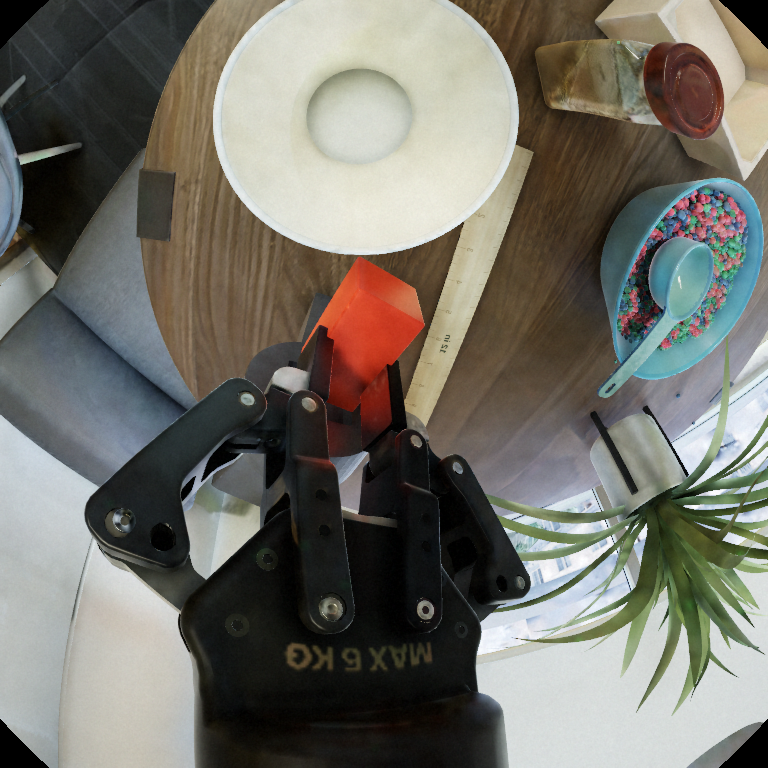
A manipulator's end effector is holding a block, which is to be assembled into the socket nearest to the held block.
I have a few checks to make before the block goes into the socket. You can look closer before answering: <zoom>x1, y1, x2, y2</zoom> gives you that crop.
<zoom>220, 200, 490, 470</zoom>
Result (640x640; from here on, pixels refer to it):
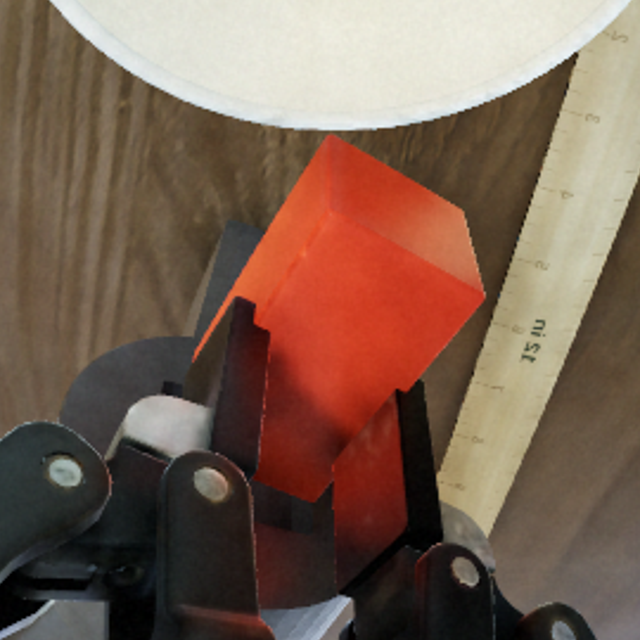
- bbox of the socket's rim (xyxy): [145, 379, 313, 536]
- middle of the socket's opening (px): x=234, y=454

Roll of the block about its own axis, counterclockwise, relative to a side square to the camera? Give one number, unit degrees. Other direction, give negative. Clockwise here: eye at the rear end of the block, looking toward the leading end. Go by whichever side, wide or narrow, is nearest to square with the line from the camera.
21.3

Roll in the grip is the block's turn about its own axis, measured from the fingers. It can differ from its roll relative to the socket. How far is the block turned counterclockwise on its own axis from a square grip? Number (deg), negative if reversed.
-1.0
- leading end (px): x=251, y=426
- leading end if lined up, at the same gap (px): x=248, y=426
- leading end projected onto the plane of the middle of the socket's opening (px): x=236, y=455
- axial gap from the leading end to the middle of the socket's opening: 0.9 cm

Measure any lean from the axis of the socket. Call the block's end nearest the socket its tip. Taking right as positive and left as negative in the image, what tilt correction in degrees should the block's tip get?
7.5°

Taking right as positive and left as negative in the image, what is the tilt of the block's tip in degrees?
-7.5°
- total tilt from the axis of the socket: 7.5 degrees
